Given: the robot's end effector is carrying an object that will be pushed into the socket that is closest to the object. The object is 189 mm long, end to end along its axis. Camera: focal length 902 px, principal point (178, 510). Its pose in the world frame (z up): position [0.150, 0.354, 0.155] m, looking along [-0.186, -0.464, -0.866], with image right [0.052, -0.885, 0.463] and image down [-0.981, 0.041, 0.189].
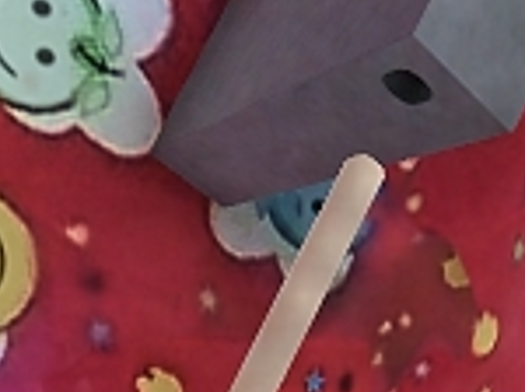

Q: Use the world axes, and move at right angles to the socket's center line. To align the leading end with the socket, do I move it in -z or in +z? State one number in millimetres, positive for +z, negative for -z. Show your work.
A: Move right ≈ 0.1 mm, along [-0.39, -0.77, 0.51]
Move away from the camera ≈ -2.5 mm, along [-0.23, -0.46, -0.86]
z: 0.1 × 0.51 + -2.5 × -0.86 = 2.2 mm
Final answer: 2.2
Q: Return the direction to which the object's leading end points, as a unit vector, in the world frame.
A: [0.89, -0.45, 0.01]
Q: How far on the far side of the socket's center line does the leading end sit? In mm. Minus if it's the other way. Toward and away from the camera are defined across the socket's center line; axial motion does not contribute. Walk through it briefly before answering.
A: Leading end at (367, 164), socket at (407, 87)
Gap along the axis ≈ 9.4 mm
Pushed straight in, it lands at (400, 97)
Its miss has a component of 11.9 px away from the camera
Scale that way ≈ 4.72 px/mm
Offset = 11.9 / 4.72 = 2.5 mm
Final answer: 2.5
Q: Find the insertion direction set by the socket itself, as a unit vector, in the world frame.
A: [0.89, -0.45, 0.00]
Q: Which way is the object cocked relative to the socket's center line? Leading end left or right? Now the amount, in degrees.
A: 0°
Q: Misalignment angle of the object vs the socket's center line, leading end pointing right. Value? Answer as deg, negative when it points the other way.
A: 0
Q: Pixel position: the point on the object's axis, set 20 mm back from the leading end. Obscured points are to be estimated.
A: (293, 309)
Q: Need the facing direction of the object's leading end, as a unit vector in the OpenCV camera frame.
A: [0.45, -0.89, 0.03]
